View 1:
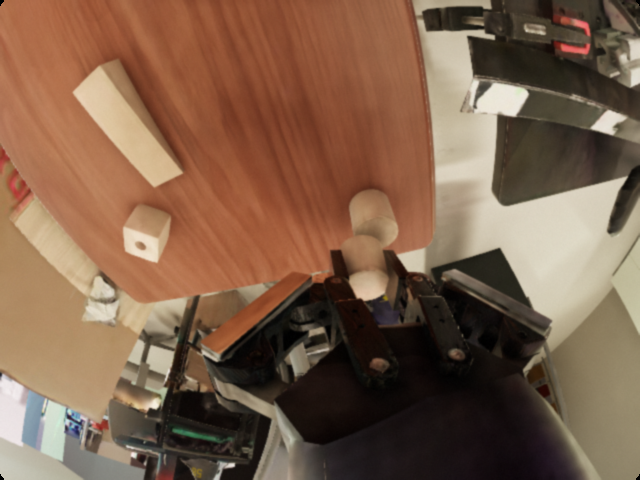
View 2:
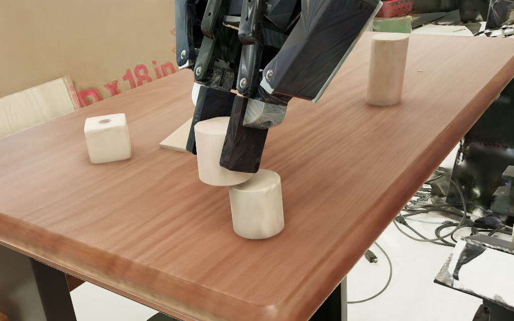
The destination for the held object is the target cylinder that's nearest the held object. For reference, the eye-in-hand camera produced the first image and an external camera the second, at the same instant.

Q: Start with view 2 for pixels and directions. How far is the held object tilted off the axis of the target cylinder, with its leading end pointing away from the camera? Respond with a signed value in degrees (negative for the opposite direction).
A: -1.8
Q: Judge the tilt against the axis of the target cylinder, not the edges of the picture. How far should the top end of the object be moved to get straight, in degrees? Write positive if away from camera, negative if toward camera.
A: -1.8°
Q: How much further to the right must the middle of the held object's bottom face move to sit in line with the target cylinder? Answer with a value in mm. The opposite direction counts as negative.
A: 15.2
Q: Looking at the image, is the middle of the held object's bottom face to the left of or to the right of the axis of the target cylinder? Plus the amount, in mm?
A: 15.2 mm left
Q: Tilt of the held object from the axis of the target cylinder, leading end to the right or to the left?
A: Left
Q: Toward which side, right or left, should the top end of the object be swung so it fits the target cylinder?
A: left
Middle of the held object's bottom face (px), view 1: [360, 251]
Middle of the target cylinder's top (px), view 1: [376, 234]
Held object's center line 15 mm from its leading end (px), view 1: [363, 268]
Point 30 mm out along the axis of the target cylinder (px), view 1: [385, 271]
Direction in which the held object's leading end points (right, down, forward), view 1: [-0.03, -0.67, 0.75]
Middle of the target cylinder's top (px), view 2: [254, 179]
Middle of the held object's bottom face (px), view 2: [225, 175]
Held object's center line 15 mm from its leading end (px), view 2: [224, 149]
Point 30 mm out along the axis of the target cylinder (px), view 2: [249, 127]
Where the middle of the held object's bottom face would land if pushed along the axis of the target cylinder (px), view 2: [226, 181]
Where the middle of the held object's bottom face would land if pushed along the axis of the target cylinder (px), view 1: [359, 247]
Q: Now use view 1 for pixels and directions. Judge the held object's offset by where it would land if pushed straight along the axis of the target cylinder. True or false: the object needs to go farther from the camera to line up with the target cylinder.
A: False
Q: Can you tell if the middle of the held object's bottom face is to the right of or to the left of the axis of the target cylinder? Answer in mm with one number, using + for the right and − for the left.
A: -12.5
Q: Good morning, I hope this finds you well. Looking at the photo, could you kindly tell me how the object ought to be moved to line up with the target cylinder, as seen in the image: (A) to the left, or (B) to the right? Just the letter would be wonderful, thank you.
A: B
